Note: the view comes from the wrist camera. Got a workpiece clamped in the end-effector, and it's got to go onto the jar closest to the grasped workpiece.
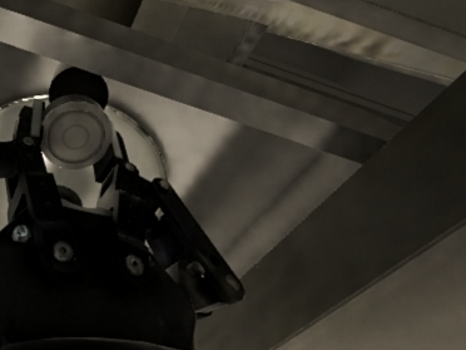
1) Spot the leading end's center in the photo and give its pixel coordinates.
[72, 128]
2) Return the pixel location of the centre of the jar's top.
[78, 96]
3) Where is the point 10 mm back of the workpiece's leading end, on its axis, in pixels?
[74, 135]
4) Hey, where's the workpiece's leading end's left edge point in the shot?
[37, 128]
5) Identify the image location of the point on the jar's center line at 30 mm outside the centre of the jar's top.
[77, 114]
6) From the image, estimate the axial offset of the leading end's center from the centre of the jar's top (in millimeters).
32.7 mm
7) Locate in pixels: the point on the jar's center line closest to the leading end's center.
[77, 116]
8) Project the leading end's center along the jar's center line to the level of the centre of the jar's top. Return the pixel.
[74, 106]
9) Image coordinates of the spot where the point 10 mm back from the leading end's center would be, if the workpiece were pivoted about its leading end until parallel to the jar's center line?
[71, 136]
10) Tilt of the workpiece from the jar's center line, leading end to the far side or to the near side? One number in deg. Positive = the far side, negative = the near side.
4
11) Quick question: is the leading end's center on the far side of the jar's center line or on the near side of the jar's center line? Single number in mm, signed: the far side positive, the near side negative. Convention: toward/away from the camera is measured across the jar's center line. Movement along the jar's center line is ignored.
7.7
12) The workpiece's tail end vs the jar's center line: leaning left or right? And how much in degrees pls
right, 9°
